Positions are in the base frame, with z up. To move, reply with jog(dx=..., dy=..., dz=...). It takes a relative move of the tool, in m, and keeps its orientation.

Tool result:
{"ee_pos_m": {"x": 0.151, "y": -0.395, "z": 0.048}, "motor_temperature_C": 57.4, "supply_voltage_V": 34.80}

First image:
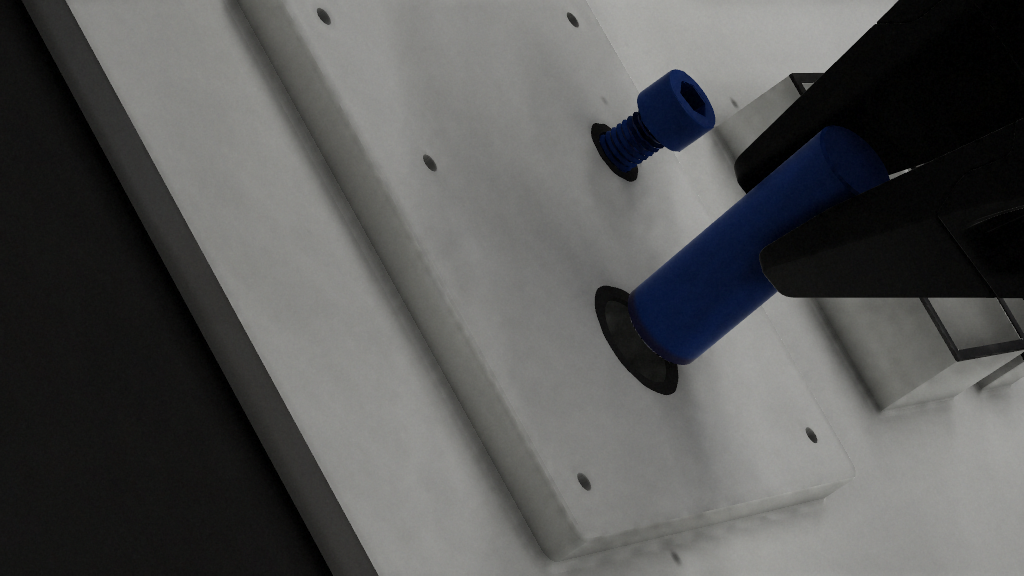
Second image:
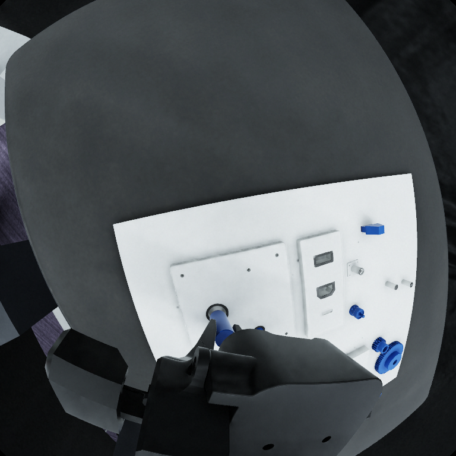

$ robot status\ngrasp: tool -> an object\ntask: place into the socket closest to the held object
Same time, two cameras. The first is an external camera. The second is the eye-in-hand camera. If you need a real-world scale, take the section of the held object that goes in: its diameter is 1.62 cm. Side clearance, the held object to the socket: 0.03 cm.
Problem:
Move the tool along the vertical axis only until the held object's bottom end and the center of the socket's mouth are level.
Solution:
jog(dx=0.000, dy=0.000, dz=-0.004)
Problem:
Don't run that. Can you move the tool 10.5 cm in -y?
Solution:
jog(dx=0.000, dy=-0.105, dz=0.000)
